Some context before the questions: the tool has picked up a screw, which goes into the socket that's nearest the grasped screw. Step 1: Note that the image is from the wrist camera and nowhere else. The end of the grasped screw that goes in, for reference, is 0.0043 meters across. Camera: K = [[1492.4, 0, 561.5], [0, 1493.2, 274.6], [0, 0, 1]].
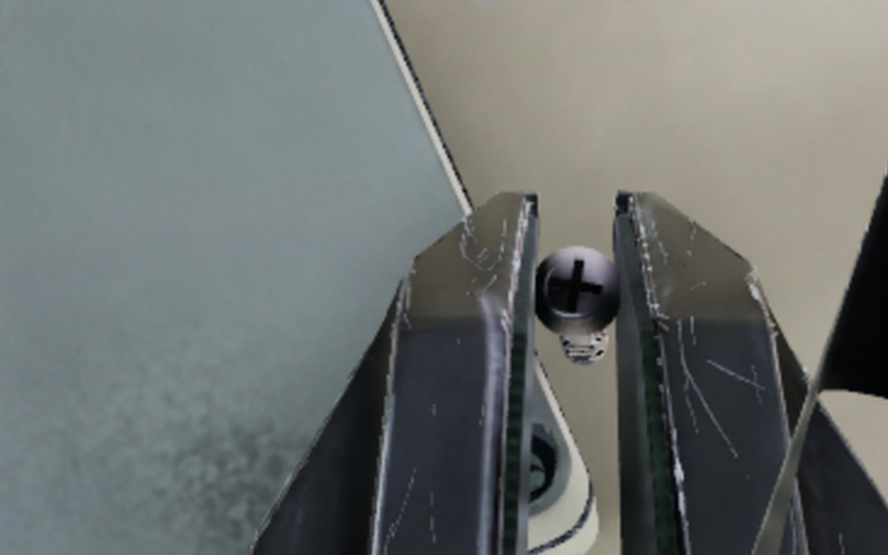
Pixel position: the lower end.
(585, 345)
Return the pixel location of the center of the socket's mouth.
(512, 461)
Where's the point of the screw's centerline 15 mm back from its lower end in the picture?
(579, 310)
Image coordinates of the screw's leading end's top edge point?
(585, 322)
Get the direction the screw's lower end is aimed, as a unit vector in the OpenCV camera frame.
[0.05, 0.24, 0.97]
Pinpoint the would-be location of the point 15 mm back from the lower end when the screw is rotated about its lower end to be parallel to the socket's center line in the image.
(577, 308)
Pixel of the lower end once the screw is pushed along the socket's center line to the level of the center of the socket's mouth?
(585, 346)
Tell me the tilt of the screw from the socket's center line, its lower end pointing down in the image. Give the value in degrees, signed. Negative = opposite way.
-1
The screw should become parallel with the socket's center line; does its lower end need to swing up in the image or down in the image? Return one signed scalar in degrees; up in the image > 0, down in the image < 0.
-1
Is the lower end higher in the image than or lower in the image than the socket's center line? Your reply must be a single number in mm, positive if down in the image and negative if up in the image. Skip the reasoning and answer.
-10.7
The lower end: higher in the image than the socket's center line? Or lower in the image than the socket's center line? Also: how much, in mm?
10.7 mm higher
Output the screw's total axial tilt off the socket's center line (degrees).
1
